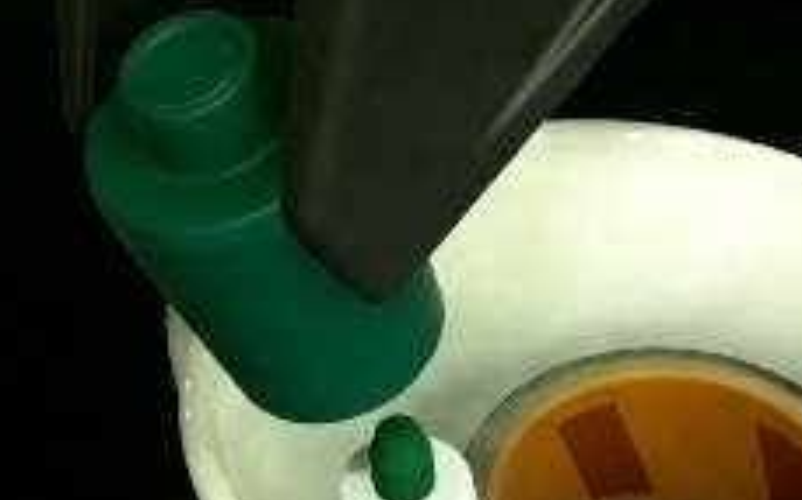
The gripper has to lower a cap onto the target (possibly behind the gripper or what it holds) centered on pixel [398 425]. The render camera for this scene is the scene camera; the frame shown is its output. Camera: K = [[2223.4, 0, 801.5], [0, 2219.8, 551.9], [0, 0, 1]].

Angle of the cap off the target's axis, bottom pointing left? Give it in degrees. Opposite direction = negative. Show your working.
Bottom at (339, 334)
20 mm back along its center line: (241, 167)
If it were straight, that would be at (329, 121)
The difference has a component of 88.6 px left
At about 14.8 px/mm, that's 88.6 / 14.8 = 6.0 mm
Its back end leans asin(6.0 / 20) = 17° that way, so its bottom points right
=> -17
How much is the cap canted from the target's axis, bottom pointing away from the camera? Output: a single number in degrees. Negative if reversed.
+11
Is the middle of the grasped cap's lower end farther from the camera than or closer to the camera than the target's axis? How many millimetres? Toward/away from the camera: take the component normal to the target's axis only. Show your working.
Bottom at (339, 334), target at (398, 425)
Gap along the axis ≈ 10.6 mm
Pushed straight on, it lands at (343, 431)
Its miss has a component of 4.7 px closer to the camera
Scale that way ≈ 8.78 px/mm
Offset = 4.7 / 8.78 = 0.5 mm
=> Closer, 0.5 mm
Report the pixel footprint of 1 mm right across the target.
12.6
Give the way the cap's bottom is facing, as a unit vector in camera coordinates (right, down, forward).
[0.16, 0.49, 0.86]
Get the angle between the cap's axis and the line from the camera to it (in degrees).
41°
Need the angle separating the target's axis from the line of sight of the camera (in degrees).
45°
